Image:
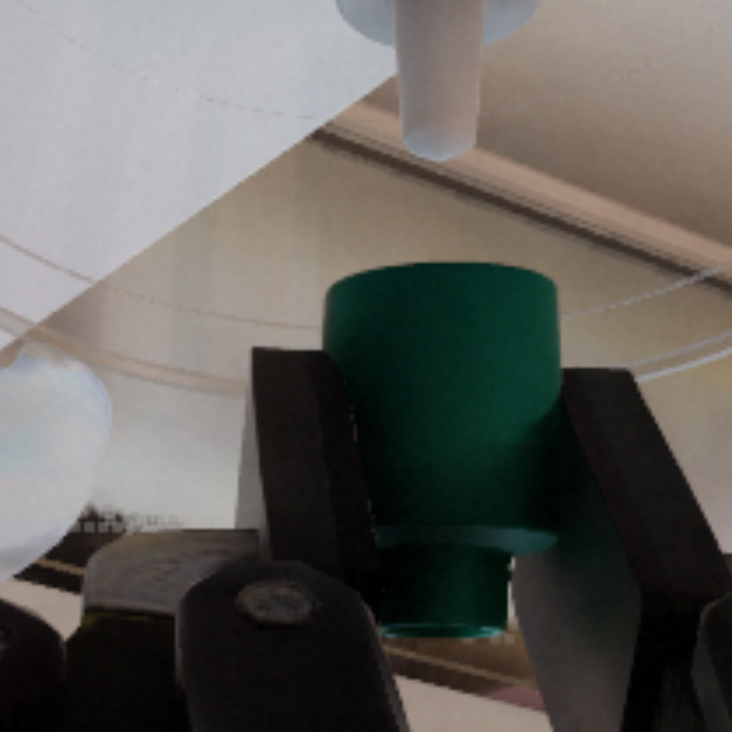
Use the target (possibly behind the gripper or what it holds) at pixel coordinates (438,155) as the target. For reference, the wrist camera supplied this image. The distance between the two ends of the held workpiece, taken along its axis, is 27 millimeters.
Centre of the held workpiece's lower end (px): (440, 286)
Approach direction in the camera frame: [0.06, -0.90, 0.43]
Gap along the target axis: 13 mm
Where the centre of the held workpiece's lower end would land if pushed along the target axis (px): (440, 144)
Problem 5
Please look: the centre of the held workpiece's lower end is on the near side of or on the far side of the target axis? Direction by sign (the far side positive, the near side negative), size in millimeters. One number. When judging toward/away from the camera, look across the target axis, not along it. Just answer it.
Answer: -2
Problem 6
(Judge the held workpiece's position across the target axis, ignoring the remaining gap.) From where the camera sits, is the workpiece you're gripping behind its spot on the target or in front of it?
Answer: In front
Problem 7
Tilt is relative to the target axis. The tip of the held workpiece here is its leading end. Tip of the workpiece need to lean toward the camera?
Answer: No
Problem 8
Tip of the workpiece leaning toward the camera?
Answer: Yes
